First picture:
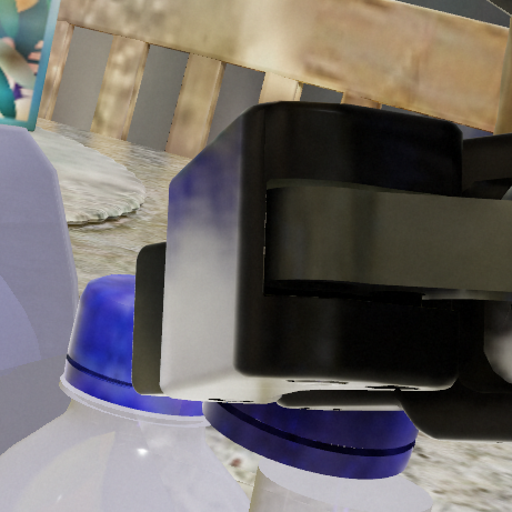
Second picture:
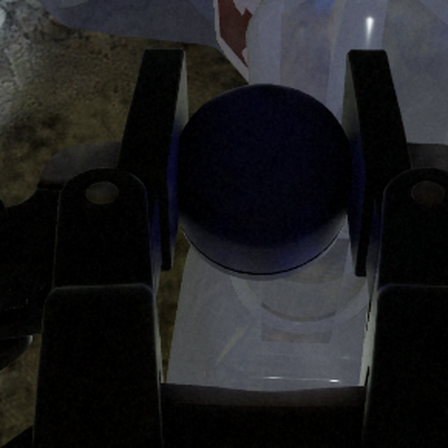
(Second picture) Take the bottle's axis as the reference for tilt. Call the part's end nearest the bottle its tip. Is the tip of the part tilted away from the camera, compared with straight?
Yes
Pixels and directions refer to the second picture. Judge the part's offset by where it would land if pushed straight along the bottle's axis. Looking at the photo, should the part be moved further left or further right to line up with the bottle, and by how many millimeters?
Further right, 9 mm
